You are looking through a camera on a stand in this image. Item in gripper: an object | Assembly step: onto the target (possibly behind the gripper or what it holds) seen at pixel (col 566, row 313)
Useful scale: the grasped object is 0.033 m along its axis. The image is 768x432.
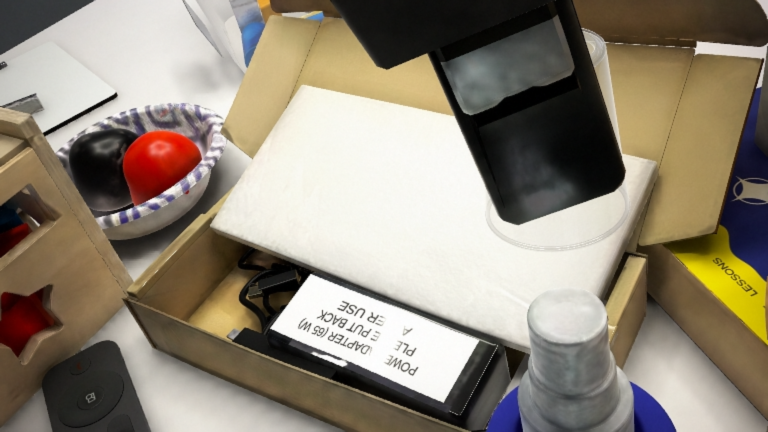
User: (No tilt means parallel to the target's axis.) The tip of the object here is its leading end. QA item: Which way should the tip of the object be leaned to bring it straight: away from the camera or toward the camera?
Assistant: The tip should be leaned 6° away from the camera.
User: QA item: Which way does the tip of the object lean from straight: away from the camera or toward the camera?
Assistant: The tip leans 6° toward the camera.
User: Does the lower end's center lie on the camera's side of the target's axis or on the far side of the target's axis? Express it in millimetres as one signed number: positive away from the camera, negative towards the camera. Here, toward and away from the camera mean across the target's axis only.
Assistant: -1.7
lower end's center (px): x=556, y=208
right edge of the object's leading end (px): x=629, y=202
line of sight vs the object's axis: 55 deg
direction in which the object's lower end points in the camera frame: [0.20, 0.81, 0.55]
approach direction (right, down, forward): [0.21, 0.74, 0.63]
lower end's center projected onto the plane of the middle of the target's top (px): x=566, y=319
